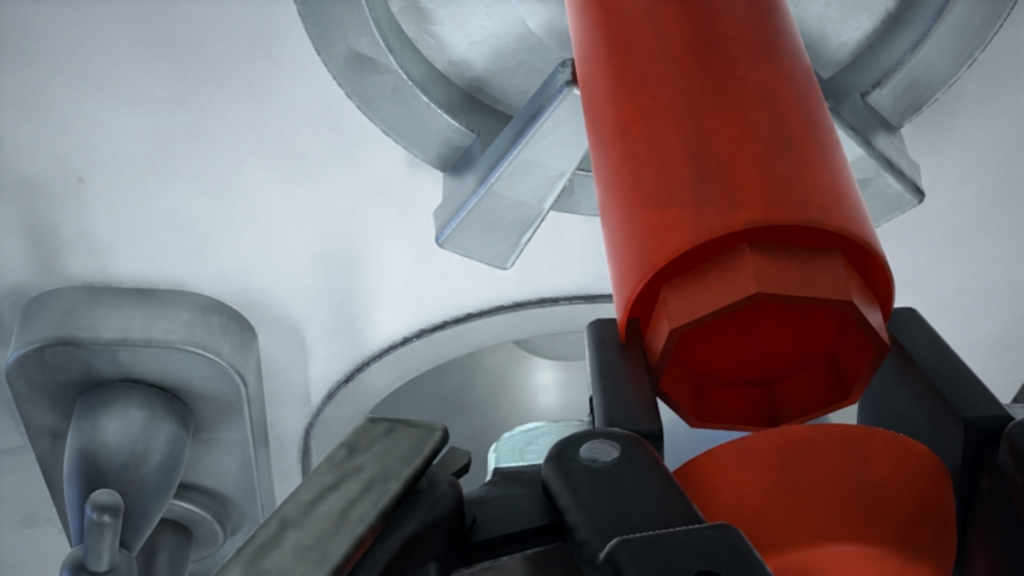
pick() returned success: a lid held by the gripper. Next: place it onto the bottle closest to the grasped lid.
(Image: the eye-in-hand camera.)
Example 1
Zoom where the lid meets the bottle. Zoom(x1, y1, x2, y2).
zoom(530, 136, 970, 576)
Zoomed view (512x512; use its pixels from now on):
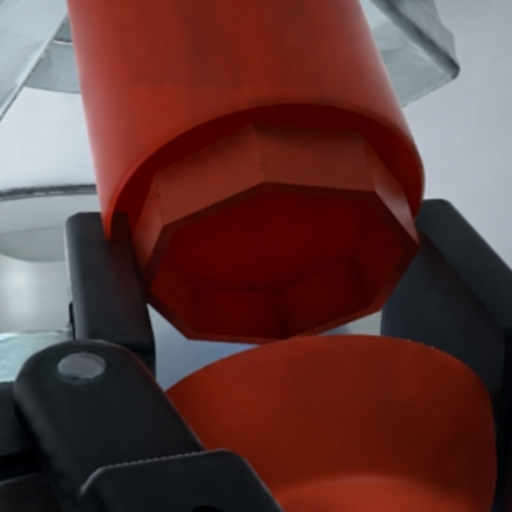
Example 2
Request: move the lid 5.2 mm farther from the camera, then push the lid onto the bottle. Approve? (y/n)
No. That move goes the wrong way. Shift the lid 5.2 mm closer to the camera. Then guide it straight on.
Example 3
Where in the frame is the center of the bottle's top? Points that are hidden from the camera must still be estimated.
(276, 270)
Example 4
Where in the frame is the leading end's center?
(307, 434)
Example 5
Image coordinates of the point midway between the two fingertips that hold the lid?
(252, 276)
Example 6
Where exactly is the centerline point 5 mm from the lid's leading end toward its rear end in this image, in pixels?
(315, 479)
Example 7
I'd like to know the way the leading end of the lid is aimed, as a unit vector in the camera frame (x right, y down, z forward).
[-0.01, -0.75, 0.66]
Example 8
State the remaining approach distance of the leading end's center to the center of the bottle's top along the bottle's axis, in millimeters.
16.6 mm
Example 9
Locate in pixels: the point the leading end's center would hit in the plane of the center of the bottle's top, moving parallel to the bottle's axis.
(280, 298)
